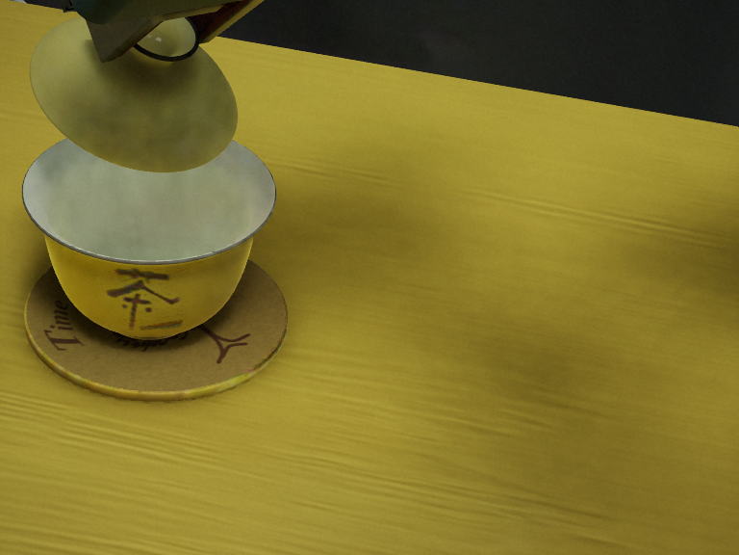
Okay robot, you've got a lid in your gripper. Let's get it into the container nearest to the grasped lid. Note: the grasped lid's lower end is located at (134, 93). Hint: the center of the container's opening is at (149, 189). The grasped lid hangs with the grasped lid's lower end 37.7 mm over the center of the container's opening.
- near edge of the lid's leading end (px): (127, 169)
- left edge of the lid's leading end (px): (28, 70)
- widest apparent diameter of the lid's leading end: 217 px
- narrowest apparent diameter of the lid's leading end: 143 px
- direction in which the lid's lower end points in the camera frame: [-0.36, 0.63, 0.69]
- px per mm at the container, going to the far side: 1.6
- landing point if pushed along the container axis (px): (134, 184)
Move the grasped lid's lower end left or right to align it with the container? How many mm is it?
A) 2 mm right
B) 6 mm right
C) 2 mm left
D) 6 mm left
B
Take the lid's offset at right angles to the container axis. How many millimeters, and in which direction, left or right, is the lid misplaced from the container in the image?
6 mm, left
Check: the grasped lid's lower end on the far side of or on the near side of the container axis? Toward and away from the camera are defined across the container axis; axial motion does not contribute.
far side
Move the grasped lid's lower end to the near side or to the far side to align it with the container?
near side
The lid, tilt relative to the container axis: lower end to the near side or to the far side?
far side
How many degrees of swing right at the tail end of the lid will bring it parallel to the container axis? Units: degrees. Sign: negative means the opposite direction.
-16.3
